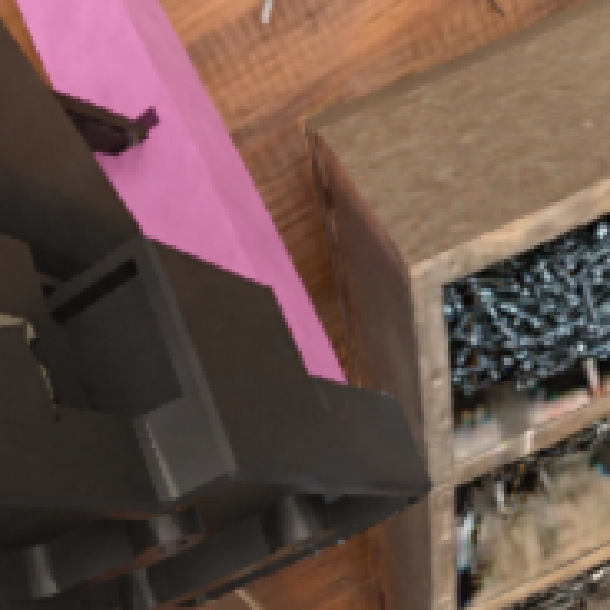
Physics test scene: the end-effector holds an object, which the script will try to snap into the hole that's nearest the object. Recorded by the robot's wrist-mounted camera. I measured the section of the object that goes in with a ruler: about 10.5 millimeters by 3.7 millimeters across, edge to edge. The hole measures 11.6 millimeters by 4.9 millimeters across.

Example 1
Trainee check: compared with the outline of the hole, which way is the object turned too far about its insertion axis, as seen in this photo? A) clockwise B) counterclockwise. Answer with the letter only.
A

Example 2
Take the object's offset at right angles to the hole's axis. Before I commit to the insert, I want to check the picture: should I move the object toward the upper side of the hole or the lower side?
Move it toward the upper side in the picture.

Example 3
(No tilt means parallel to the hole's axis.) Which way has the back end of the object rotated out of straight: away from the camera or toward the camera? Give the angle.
Toward the camera, 5°

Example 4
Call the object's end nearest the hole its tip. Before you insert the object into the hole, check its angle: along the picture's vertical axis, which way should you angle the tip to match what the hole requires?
Down
